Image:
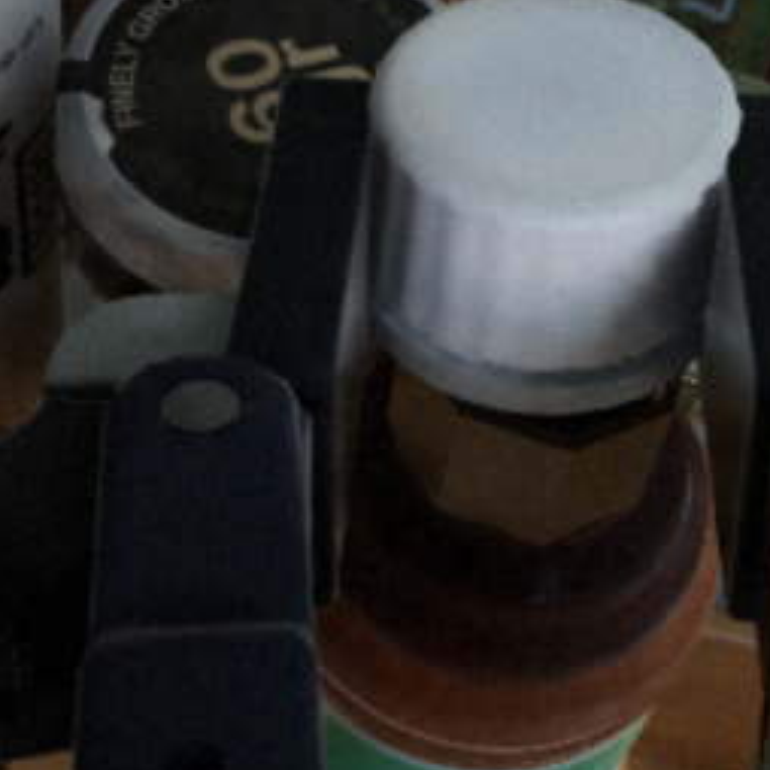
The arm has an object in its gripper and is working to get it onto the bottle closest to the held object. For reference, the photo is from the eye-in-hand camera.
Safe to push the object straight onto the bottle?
No. Swing the object's upper end 7 degrees to the right and 10 degrees nearer to the camera, pivoting on its bottom. Shift the object 2.2 mm to the right. Then push it straight on.
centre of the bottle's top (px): [553, 316]
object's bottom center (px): [538, 273]
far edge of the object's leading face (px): [576, 152]
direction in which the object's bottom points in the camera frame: [-0.01, 0.76, 0.65]
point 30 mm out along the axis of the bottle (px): [618, 93]
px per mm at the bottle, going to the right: 12.2
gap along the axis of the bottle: 5.8 mm
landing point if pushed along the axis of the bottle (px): [528, 312]
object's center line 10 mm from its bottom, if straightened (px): [557, 202]
